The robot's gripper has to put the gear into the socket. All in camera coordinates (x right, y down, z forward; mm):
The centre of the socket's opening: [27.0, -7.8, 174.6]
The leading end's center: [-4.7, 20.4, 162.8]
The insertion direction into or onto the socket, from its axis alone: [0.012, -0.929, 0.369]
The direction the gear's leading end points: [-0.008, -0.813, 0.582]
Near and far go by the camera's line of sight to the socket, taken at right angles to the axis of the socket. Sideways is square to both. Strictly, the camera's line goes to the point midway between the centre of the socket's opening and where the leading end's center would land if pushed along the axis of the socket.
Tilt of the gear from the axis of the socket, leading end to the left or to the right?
left

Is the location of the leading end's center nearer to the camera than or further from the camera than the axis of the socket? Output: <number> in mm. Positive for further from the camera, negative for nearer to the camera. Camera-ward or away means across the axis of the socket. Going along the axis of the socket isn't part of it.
-2.6

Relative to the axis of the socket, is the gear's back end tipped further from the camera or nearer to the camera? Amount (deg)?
14 deg nearer

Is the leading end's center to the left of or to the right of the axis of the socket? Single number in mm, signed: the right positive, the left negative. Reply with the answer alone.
-31.2
